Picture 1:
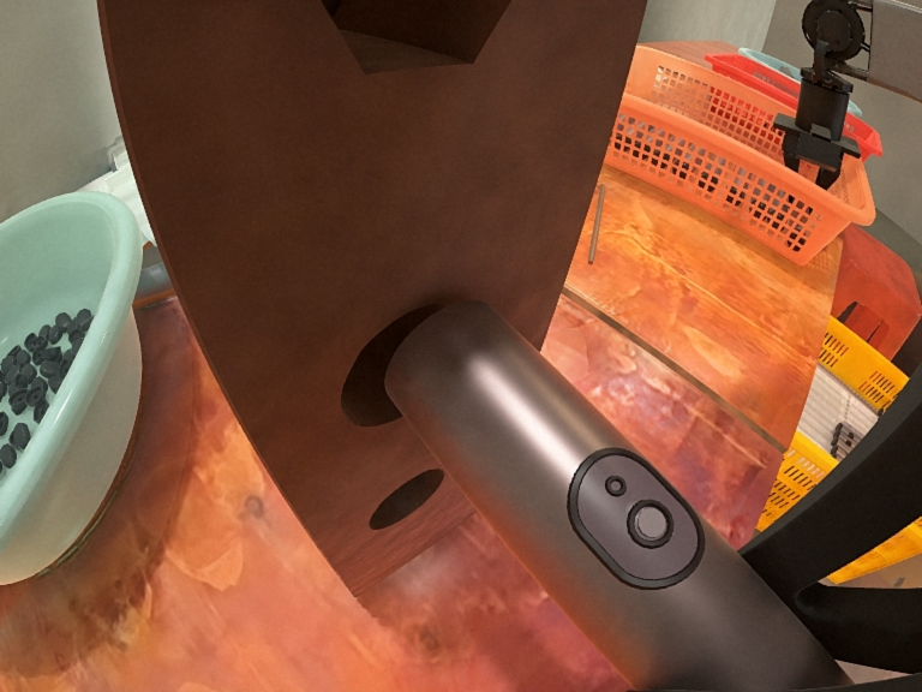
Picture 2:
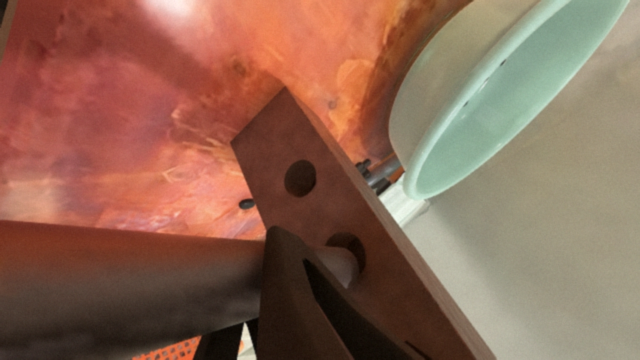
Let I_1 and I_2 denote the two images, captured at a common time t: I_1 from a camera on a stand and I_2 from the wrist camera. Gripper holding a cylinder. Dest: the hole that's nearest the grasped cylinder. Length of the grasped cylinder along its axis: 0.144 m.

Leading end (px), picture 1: [443, 355]
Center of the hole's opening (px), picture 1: [408, 369]
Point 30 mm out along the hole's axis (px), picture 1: [527, 496]
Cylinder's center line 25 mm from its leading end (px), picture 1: [544, 467]
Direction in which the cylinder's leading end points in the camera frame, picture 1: [-0.60, -0.64, 0.49]
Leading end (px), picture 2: [339, 267]
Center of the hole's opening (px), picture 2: [343, 255]
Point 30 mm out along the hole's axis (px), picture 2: [318, 257]
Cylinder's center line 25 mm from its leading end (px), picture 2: [320, 270]
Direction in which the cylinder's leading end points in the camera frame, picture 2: [0.44, 0.27, 0.85]
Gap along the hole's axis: 4.1 mm
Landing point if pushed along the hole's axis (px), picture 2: [342, 267]
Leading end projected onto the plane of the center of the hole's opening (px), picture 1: [428, 340]
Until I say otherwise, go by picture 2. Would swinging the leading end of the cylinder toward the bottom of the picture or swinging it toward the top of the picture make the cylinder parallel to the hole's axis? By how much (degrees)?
1 degree up
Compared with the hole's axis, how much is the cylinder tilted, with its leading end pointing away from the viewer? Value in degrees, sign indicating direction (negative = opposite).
3
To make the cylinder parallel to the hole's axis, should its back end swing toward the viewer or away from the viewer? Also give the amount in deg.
3 degrees away
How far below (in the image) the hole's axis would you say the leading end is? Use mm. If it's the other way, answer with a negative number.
6.4
